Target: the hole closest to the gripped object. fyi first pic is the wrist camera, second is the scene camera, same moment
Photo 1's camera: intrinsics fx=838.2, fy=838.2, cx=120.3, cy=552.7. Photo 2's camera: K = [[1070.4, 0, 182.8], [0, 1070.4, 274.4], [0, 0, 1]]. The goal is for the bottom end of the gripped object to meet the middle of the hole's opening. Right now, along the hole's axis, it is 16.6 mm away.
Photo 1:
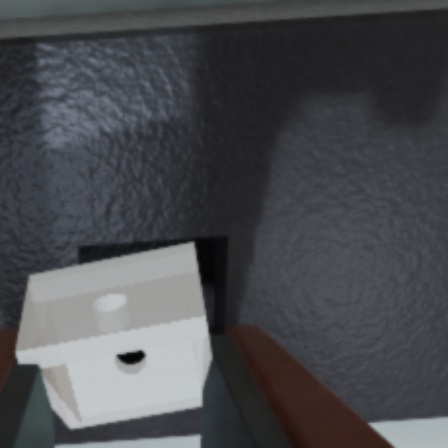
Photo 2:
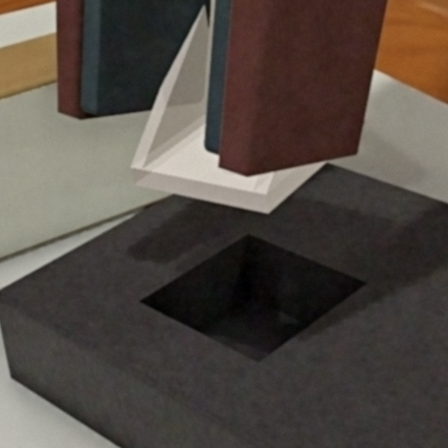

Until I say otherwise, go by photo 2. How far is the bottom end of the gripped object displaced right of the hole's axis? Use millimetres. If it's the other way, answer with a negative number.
0
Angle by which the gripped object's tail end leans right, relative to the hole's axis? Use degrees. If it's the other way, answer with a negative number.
-4
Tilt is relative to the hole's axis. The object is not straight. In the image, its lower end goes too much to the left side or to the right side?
right
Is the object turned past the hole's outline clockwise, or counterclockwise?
counterclockwise
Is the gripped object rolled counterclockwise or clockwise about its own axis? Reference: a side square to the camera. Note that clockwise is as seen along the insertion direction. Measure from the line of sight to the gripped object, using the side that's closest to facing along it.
clockwise
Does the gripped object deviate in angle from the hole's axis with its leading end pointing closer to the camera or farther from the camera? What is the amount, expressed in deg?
closer, 1 degree
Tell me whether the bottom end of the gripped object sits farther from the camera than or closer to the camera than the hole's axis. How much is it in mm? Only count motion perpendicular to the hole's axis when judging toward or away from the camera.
farther, 7 mm
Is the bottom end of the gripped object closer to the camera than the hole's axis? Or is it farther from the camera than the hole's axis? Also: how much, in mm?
farther, 7 mm
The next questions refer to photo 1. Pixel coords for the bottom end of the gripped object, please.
[127, 337]
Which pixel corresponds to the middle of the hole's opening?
[154, 315]
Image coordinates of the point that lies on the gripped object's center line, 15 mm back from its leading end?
[128, 398]
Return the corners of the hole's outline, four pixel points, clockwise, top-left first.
[77, 246], [228, 235], [223, 377], [88, 387]
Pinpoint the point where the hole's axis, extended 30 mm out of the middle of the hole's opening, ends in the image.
[175, 418]
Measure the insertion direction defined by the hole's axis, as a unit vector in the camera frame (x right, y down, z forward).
[-0.06, -0.65, 0.76]
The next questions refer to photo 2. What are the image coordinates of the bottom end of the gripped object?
[244, 161]
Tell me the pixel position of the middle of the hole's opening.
[253, 292]
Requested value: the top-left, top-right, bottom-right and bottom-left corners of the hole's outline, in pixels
[138, 301], [248, 233], [367, 283], [258, 362]
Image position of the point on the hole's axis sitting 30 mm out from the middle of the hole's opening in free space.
[243, 87]
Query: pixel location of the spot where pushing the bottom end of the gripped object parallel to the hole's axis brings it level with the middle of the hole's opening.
[249, 265]
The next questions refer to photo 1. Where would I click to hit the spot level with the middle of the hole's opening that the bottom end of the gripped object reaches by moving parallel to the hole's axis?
[121, 287]
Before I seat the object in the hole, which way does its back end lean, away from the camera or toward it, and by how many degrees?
Away from the camera, by 2 degrees.
